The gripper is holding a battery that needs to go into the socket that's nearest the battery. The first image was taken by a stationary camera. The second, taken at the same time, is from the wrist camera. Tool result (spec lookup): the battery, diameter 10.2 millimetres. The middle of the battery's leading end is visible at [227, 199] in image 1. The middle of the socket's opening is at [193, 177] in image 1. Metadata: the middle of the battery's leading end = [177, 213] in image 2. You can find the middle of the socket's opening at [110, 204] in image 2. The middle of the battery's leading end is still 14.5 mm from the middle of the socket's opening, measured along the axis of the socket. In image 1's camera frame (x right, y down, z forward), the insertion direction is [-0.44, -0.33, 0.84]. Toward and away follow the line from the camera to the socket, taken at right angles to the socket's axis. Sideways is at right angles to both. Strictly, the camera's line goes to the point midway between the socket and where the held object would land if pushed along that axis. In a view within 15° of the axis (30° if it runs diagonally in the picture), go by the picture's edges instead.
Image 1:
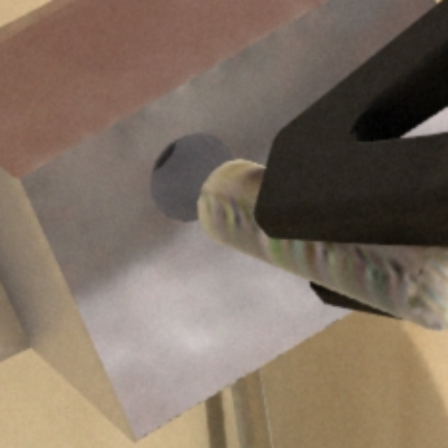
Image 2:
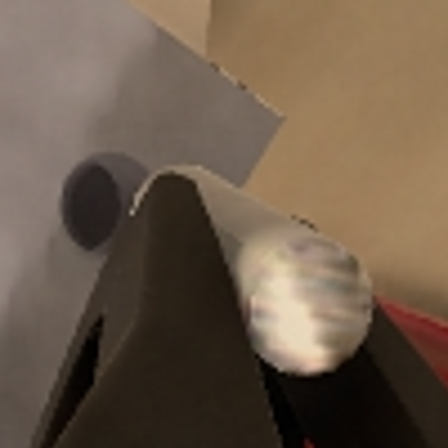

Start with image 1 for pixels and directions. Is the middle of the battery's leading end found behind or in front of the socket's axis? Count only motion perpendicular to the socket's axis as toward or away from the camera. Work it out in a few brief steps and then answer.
Image 1: leading end at [227, 199], socket at [193, 177]
Image 2: leading end at [177, 213], socket at [110, 204]
Let g be the gap along the axis, d the offset away from image 1's camera, and s the offset downward in image 1
s ≈ -0.4 mm
In image 1 it looks 4.8 mm out along the axis: 0.53 g + 0.85 d = 4.8
In image 2 it looks 6.9 mm out along the axis: 0.26 g - 0.95 d + 0.17 s = 6.9
Solving: g = 14.5 mm, d = -3.4 mm
Answer: In front
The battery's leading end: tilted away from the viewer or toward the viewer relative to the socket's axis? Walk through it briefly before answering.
Leading end at [227, 199]
30 mm back along its center line: [374, 257]
If it were straight, that would be at [341, 287]
The difference has a component of 10.1 px away from the viewer
At about 7.33 px/mm, that's 10.1 / 7.33 = 1.4 mm
Its tail end leans asin(1.4 / 30) = 3° that way, so its leading end points toward the viewer
Answer: Toward
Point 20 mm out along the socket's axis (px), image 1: [264, 232]
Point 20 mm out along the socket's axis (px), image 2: [162, 203]
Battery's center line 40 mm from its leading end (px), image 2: [294, 295]
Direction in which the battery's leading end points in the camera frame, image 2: [-0.21, 0.07, 0.98]
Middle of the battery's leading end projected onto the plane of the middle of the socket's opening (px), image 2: [139, 213]
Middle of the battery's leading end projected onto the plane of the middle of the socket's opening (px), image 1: [176, 160]
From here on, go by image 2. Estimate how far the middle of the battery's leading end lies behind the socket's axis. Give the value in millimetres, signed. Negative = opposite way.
3.3
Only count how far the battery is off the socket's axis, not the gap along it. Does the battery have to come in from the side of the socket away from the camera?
Yes
